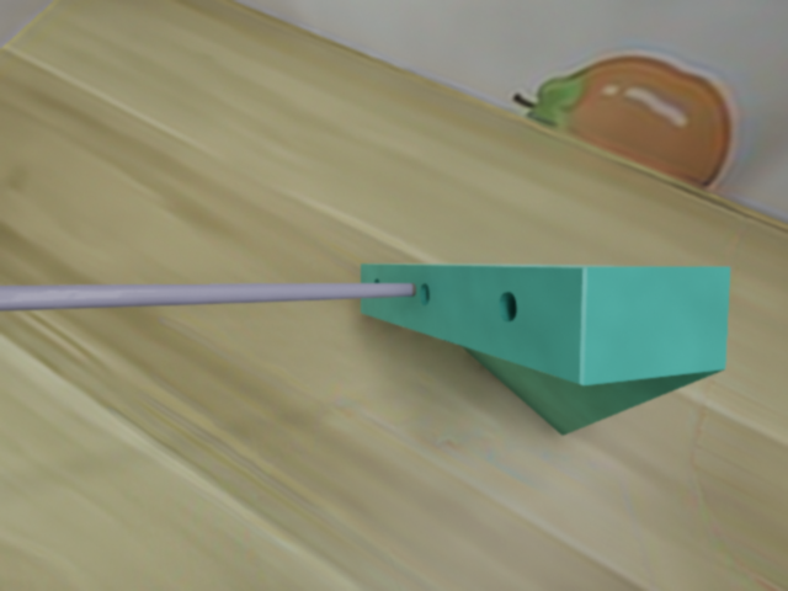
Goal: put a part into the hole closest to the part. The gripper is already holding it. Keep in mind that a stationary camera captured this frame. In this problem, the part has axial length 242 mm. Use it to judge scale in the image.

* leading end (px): (413, 289)
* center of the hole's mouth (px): (424, 294)
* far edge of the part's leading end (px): (411, 289)
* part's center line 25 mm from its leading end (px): (332, 291)
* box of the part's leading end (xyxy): [411, 283, 416, 296]
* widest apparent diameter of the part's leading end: 13 px
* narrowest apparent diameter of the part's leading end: 5 px
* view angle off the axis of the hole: 65°
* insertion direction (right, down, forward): [0.93, -0.02, 0.36]
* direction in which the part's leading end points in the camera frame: [0.93, -0.02, 0.37]
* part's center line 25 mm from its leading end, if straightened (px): (332, 291)
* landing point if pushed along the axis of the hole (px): (420, 289)

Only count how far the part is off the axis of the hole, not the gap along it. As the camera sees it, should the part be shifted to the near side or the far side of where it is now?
the near side

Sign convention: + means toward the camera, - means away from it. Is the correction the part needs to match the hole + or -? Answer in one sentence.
The correction is +.

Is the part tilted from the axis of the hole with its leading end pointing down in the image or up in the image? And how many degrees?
0°
